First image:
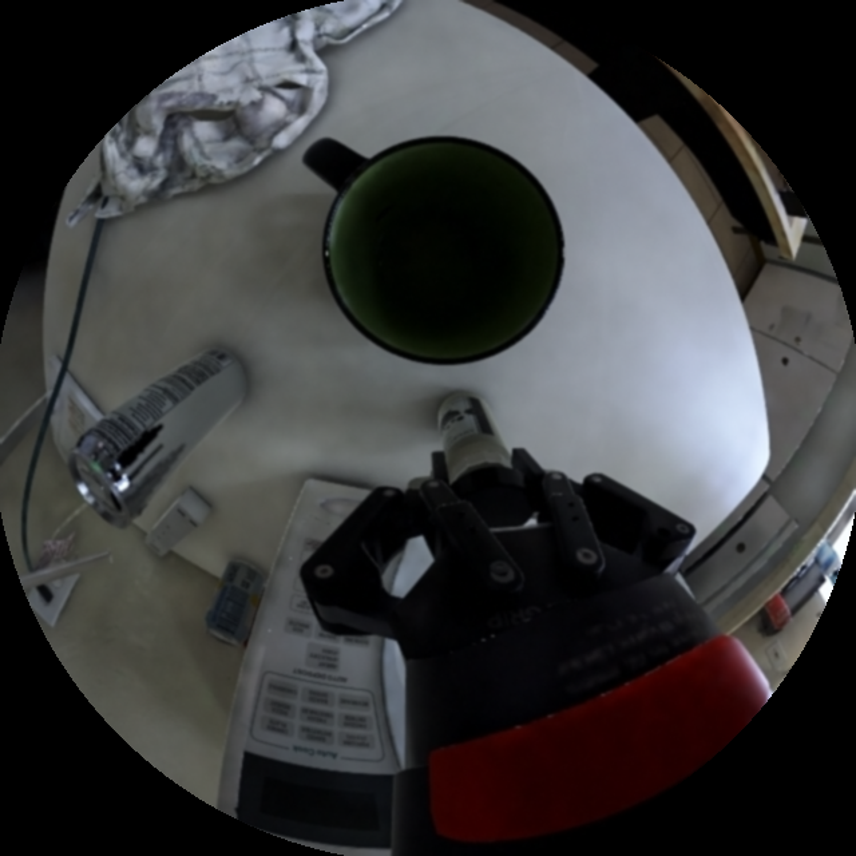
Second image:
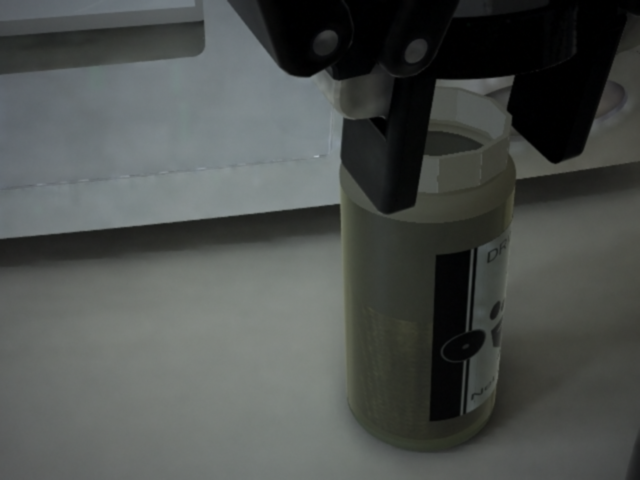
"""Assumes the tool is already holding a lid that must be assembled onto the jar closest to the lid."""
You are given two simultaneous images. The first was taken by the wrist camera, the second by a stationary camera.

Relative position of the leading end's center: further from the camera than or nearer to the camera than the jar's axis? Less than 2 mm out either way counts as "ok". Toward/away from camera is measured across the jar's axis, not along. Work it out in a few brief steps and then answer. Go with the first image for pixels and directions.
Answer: The first image: leading end at [487, 497], jar at [484, 486]
The second image: leading end at [471, 47], jar at [428, 119]
Let g be the gap along the axis, d the offset away from the first image's camera, and s the offset to the right in the first image
s ≈ 0.3 mm
In the first image it looks 5.8 mm out along the axis: 0.69 g + 0.73 d = 5.8
In the second image it looks 8.6 mm across the axis (right is positive): -0.77 d - 0.64 s = 8.6
Solving: g = 20.5 mm, d = -11.4 mm
Answer: nearer
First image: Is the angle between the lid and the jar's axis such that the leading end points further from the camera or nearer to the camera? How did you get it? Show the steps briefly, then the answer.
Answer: Leading end at [487, 497]
10 mm back along its center line: [490, 513]
If it were straight, that would be at [491, 511]
The difference has a component of 1.6 px further from the camera
At about 1.36 px/mm, that's 1.6 / 1.36 = 1.2 mm
Its back end leans asin(1.2 / 10) = 7° that way, so its leading end points nearer to the camera
Answer: nearer
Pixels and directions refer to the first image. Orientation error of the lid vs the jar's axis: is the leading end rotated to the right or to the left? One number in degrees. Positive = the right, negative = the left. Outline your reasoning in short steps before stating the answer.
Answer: Leading end at [487, 497]
10 mm back along its center line: [490, 513]
If it were straight, that would be at [491, 511]
The difference has a component of 0.9 px to the left
At about 2.09 px/mm, that's 0.9 / 2.09 = 0.4 mm
Its back end leans asin(0.4 / 10) = 2° that way, so its leading end points to the right
Answer: 2
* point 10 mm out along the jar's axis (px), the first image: [487, 498]
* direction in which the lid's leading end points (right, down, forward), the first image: [-0.03, -0.61, 0.79]
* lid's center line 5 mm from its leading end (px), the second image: [471, 24]
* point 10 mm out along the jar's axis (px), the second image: [429, 79]
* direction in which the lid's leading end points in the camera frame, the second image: [0.09, 0.88, 0.46]
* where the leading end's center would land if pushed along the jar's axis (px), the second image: [466, 134]
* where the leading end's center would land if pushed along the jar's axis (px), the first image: [480, 471]
